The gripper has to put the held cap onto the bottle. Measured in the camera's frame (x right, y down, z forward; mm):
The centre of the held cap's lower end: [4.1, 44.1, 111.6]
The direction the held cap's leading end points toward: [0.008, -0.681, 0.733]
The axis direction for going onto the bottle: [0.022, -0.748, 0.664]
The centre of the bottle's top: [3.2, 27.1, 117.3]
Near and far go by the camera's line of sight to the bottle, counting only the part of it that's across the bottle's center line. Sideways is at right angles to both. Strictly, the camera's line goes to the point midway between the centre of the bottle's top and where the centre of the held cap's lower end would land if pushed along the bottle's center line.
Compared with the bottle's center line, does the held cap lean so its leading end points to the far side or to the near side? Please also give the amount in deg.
far side, 5°
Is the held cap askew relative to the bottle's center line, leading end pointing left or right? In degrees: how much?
left, 1°
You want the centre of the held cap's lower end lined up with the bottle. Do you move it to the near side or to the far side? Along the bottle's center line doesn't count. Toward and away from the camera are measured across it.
near side
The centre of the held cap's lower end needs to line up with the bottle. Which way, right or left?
left
